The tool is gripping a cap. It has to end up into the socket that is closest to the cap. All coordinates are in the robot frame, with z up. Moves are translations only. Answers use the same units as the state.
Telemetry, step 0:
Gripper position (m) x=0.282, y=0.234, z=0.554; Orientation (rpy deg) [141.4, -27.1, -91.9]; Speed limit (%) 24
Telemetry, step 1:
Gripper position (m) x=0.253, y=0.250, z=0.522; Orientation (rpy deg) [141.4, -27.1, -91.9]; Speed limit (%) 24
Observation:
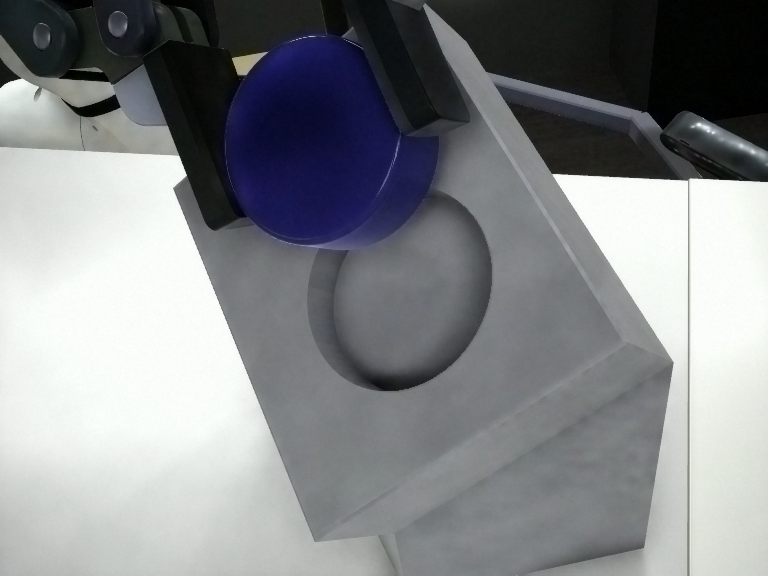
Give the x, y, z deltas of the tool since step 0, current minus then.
x=-0.029, y=0.016, z=-0.032
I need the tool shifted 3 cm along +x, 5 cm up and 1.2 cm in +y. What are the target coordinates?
x=0.283, y=0.262, z=0.572
